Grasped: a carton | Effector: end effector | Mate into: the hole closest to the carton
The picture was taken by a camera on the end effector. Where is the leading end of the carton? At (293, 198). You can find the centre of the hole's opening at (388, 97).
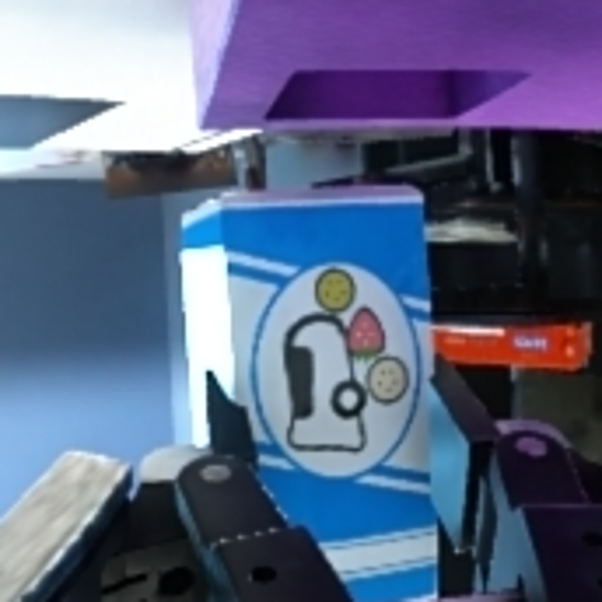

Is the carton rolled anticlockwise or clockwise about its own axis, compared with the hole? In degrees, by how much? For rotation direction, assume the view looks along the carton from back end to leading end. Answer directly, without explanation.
8.5 degrees clockwise

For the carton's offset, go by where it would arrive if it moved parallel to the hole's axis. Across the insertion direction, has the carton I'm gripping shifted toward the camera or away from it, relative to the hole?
It has shifted away from the camera.

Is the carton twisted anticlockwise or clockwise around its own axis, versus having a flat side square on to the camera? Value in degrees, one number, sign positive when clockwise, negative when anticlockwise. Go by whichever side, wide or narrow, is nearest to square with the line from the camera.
18.2

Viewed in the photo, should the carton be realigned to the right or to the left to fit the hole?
Right

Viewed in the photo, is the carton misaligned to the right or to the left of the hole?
Left

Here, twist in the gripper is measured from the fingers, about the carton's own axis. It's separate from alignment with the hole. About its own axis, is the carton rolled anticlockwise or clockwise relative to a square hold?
Clockwise

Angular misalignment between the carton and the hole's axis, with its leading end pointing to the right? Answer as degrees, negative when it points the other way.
-1.2
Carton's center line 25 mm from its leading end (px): (302, 326)
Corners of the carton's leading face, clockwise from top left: (180, 212), (221, 191), (423, 183), (347, 203)
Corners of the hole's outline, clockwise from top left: (294, 69), (540, 71), (456, 119), (261, 121)
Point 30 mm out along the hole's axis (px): (399, 260)
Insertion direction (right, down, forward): [-0.05, -1.00, -0.05]
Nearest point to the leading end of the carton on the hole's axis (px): (395, 186)
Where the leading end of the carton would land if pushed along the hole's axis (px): (287, 114)
